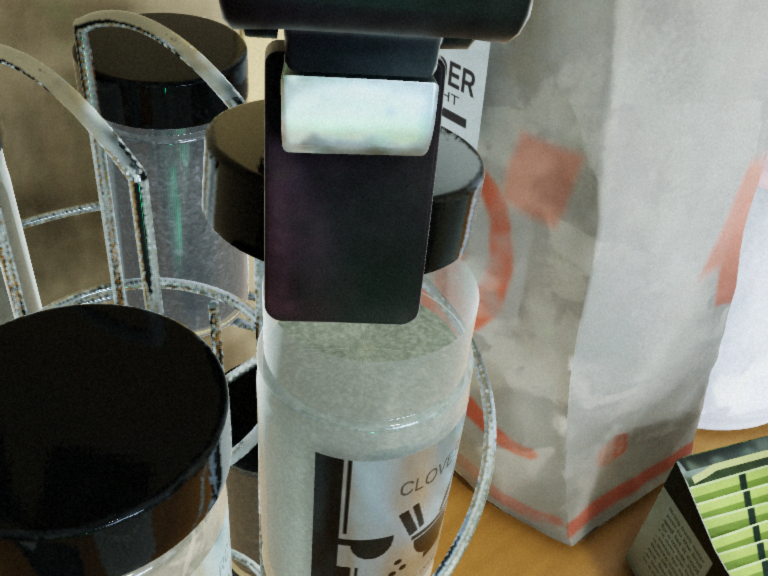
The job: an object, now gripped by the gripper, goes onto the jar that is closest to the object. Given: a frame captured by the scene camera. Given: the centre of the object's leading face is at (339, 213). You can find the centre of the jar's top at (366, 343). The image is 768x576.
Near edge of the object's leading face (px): (331, 279)
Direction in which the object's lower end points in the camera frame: [-0.15, 0.85, 0.50]
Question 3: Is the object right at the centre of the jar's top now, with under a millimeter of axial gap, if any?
No
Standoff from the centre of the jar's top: 30.2 mm
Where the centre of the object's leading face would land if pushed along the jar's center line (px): (331, 342)
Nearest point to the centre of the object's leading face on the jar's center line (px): (379, 214)
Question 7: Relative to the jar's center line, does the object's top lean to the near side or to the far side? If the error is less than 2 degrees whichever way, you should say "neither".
Far side
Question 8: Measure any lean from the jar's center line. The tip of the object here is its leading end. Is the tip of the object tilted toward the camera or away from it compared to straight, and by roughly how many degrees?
Toward the camera, 9°
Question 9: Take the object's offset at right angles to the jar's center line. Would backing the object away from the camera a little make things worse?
No
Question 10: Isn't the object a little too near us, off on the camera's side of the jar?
Yes
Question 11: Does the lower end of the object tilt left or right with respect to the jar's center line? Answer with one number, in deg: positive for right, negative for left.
-3
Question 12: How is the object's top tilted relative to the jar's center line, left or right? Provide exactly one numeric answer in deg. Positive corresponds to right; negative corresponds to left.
3
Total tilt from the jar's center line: 10 degrees
